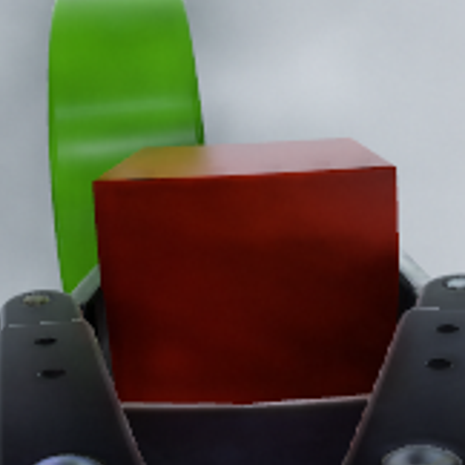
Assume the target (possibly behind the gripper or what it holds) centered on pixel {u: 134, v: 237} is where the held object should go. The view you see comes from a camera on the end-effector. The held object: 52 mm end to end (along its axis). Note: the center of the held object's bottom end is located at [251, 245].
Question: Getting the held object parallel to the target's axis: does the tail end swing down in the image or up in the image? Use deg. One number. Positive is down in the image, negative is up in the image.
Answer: +0.4
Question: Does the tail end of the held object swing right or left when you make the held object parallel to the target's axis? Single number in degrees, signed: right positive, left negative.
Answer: +10.9
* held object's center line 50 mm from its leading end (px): [250, 316]
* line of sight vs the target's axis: 13.9 degrees
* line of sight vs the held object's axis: 14.2 degrees
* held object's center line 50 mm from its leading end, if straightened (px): [305, 315]
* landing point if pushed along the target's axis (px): [243, 235]
